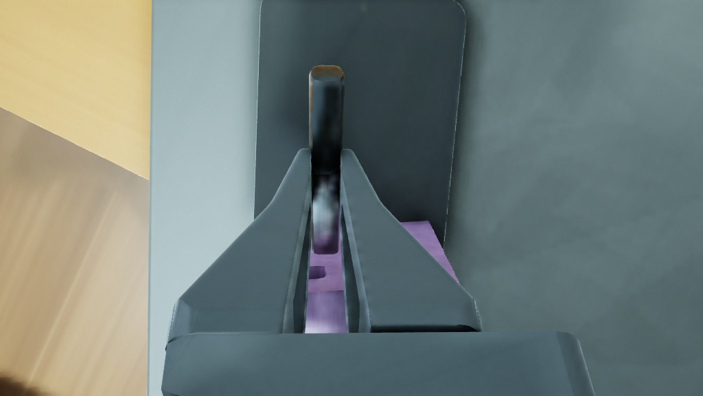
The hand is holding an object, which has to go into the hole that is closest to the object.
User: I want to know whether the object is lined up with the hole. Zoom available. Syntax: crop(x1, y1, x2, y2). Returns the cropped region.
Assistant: crop(210, 120, 410, 320)
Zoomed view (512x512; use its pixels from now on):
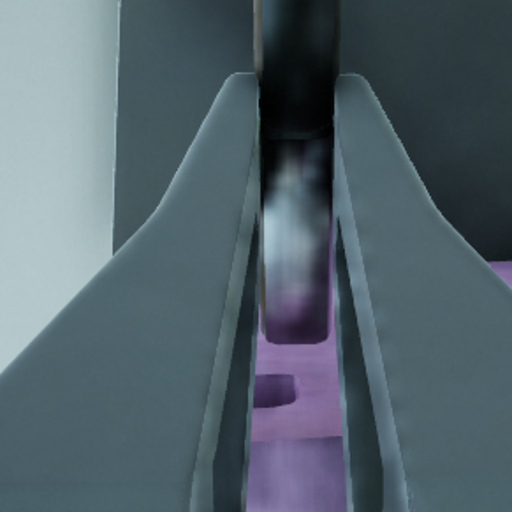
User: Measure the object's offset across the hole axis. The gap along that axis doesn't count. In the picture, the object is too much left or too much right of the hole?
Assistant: Too much right
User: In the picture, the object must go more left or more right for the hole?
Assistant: More left
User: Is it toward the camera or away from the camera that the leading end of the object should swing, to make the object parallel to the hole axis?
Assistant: Toward
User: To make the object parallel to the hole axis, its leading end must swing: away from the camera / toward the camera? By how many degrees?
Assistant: Toward, 28°
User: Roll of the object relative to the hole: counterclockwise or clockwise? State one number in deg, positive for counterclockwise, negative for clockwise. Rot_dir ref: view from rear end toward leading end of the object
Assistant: +2
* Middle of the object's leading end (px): (295, 321)
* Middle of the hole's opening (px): (251, 391)
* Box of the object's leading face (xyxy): [260, 295, 331, 348]
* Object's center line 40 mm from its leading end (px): (297, 51)
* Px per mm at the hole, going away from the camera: 2.7
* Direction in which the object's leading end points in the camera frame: [-0.03, 0.76, 0.65]
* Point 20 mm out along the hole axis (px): (238, 233)
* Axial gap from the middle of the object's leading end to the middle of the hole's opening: 8.4 mm
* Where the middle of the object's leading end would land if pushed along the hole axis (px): (300, 387)
